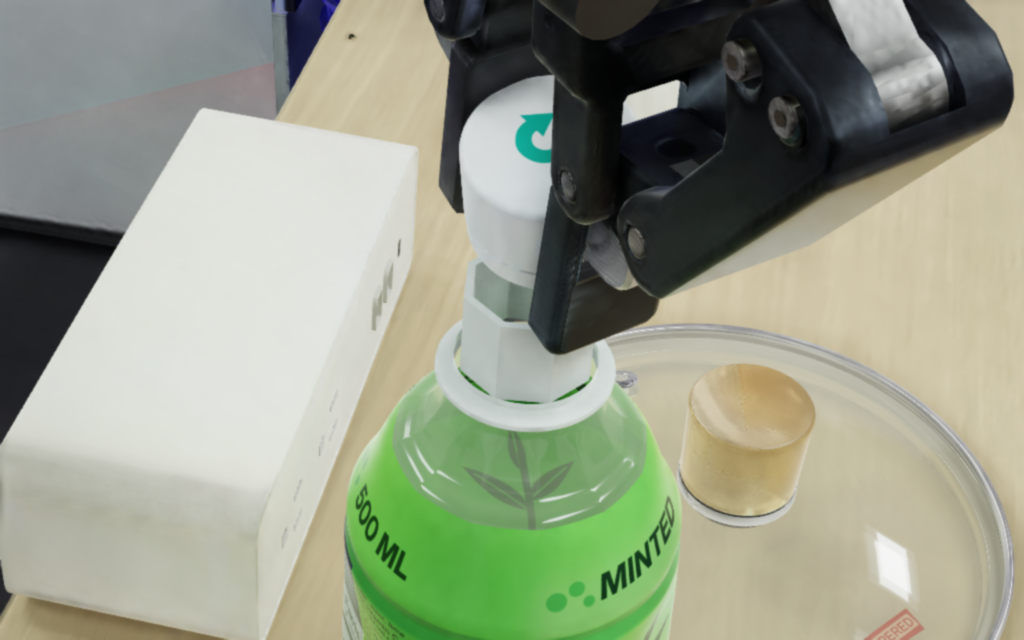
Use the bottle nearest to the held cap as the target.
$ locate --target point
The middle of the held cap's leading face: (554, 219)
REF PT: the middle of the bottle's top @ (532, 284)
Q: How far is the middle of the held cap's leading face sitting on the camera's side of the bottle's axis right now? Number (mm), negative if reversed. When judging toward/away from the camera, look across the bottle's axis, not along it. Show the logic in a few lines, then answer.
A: Leading end at (554, 219), bottle at (532, 284)
Gap along the axis ≈ 12.9 mm
Pushed straight on, it lands at (549, 277)
Its miss has a component of 8.7 px farther from the camera
Scale that way ≈ 3.73 px/mm
Offset = 8.7 / 3.73 = 2.3 mm
Answer: -2.3
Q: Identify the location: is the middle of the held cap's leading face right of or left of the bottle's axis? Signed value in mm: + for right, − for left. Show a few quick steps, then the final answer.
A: Leading end at (554, 219), bottle at (532, 284)
Gap along the axis ≈ 12.9 mm
Pushed straight on, it lands at (549, 277)
Its miss has a component of 16.2 px right
Scale that way ≈ 5.79 px/mm
Offset = 16.2 / 5.79 = 2.8 mm
Answer: 2.8
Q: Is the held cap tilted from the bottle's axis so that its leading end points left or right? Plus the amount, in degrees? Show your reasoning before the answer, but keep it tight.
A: Leading end at (554, 219)
20 mm back along its center line: (549, 144)
If it were straight, that would be at (563, 121)
The difference has a component of 12.0 px left
At about 6.25 px/mm, that's 12.0 / 6.25 = 1.9 mm
Its top leans asin(1.9 / 20) = 5° that way, so its leading end points right
Answer: 5° right
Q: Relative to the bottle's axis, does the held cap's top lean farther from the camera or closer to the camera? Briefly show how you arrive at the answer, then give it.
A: If it were straight, the held cap would be seen about 52° from end-on
It's seen about 36° from end-on
Its top leans 52 - 36 = 16° closer to the camera, so its leading end points farther from the camera
Answer: Closer
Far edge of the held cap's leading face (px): (558, 149)
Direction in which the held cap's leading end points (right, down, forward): [0.06, 0.54, 0.84]
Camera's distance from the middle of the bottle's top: 30.5 cm
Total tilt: 17°
